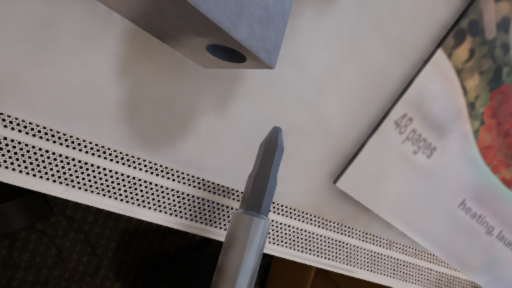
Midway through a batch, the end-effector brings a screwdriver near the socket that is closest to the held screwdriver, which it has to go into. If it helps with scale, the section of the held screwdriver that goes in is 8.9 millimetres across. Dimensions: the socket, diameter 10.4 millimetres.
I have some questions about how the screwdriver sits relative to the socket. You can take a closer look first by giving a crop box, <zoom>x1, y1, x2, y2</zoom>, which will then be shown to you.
<zoom>160, 20, 410, 270</zoom>
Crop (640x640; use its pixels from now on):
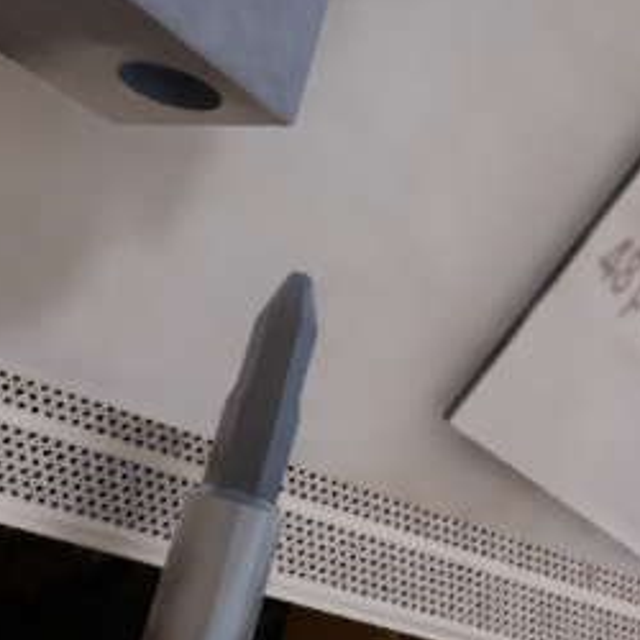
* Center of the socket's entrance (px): (169, 87)
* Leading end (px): (301, 275)
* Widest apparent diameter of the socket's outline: 111 px
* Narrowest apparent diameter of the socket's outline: 37 px
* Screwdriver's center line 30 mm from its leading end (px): (207, 600)
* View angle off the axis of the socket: 71°
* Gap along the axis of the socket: 14.2 mm
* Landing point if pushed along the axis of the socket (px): (339, 131)
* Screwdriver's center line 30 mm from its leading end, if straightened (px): (214, 600)
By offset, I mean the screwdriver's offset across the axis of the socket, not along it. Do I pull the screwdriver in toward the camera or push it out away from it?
Push it out away from the camera, 1.6 mm.
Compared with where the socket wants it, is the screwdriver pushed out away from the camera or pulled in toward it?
Pulled in
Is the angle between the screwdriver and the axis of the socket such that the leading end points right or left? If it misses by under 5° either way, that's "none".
none
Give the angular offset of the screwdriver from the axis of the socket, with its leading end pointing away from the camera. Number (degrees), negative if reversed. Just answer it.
5
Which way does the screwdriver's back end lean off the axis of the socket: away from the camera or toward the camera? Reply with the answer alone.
Toward
